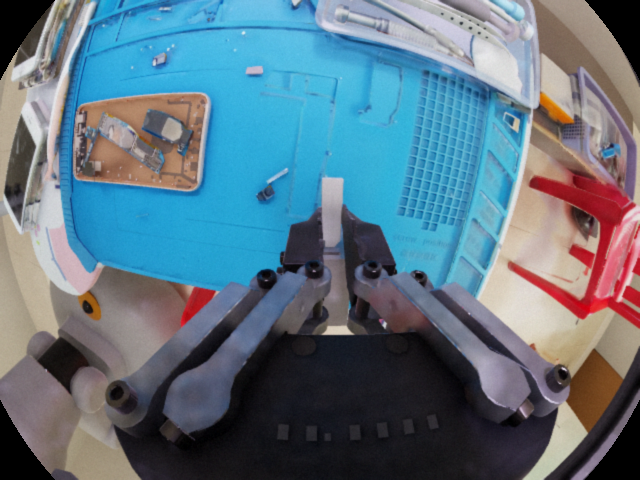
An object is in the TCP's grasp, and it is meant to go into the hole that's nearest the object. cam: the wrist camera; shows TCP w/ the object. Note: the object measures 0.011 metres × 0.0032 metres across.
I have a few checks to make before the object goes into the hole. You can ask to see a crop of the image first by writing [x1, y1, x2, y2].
[290, 170, 390, 270]
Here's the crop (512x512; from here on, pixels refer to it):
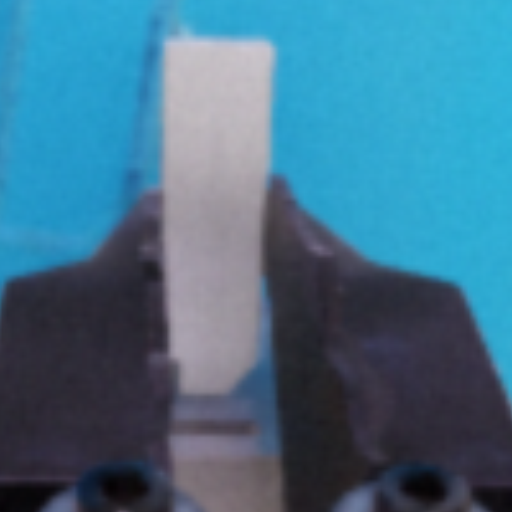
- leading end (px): [206, 391]
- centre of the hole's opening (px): [203, 427]
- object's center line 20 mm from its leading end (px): [213, 212]
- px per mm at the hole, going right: 9.6
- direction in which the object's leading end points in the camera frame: [-0.02, 0.93, 0.36]
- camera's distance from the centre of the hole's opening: 13.2 cm
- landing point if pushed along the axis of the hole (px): [205, 403]
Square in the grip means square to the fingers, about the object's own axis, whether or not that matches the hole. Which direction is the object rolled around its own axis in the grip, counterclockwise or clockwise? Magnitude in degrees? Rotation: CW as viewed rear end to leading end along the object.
1 deg counterclockwise
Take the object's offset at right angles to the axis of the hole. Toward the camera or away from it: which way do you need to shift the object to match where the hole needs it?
Toward
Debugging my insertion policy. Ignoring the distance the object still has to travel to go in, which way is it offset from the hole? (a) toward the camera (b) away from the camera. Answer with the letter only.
b
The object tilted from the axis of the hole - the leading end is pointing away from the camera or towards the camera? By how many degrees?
0 deg
